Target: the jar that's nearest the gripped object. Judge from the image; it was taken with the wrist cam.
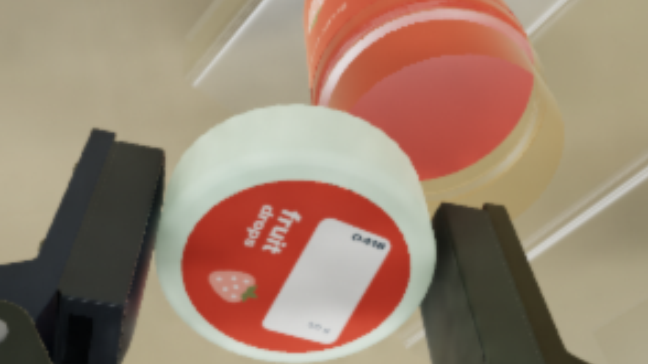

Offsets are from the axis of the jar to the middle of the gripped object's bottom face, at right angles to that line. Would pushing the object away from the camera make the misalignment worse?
Yes
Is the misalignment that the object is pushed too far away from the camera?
Yes
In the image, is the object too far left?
Yes
